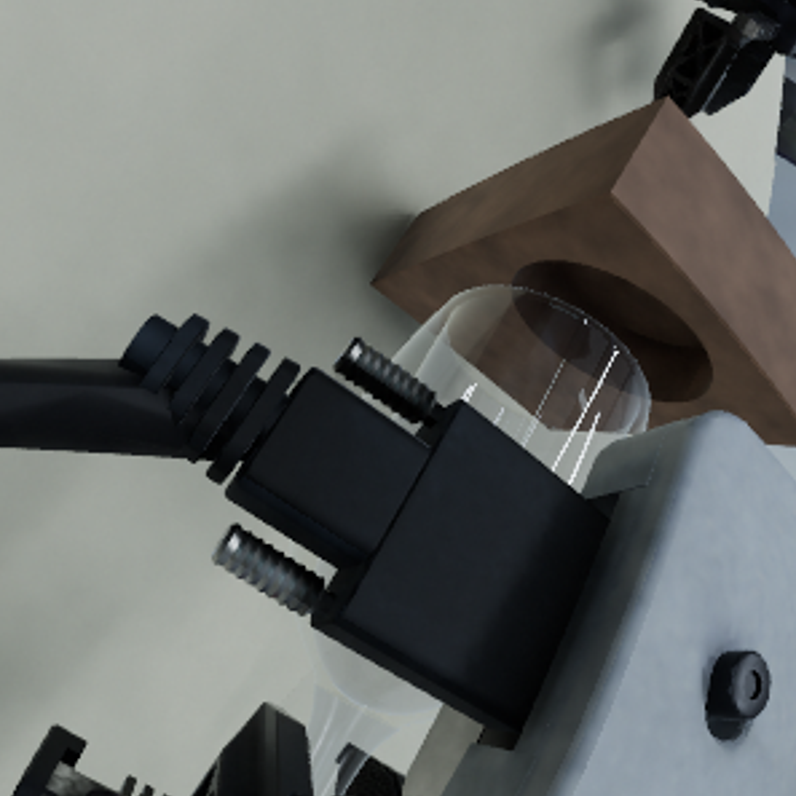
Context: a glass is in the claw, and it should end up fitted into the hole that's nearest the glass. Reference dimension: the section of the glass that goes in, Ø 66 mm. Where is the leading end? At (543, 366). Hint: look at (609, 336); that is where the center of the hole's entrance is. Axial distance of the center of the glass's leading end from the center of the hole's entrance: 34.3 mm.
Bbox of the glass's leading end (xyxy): [441, 283, 650, 437]
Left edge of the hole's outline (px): (511, 281)
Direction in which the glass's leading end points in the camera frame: [0.48, -0.85, 0.21]
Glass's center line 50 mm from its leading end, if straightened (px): (445, 534)
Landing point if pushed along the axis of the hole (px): (599, 268)

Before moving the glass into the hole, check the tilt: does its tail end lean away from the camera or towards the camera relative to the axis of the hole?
Towards

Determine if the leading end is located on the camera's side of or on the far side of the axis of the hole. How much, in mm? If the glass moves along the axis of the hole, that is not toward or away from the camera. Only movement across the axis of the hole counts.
Camera's side, 33.0 mm

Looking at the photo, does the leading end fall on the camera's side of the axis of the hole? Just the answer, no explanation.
Yes

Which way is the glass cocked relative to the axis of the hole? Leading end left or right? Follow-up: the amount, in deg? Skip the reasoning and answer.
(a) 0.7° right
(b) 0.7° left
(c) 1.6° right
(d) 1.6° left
d
